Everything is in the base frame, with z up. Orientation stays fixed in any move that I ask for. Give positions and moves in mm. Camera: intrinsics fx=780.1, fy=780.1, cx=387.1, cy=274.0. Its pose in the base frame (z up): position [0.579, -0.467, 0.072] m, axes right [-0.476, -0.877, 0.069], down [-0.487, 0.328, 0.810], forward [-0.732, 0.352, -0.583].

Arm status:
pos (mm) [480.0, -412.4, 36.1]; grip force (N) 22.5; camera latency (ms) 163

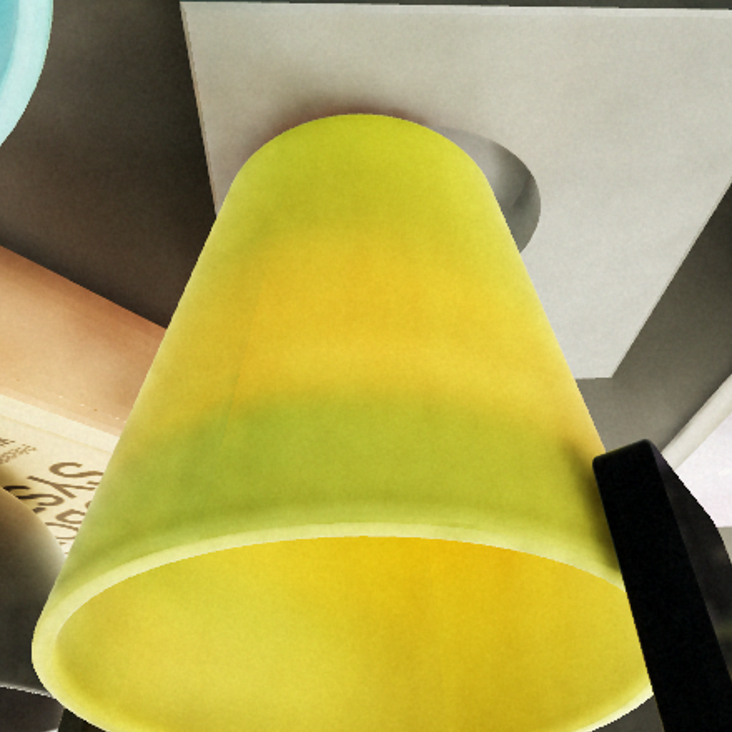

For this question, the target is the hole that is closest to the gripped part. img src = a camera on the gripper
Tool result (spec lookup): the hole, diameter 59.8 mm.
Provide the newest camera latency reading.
163 ms
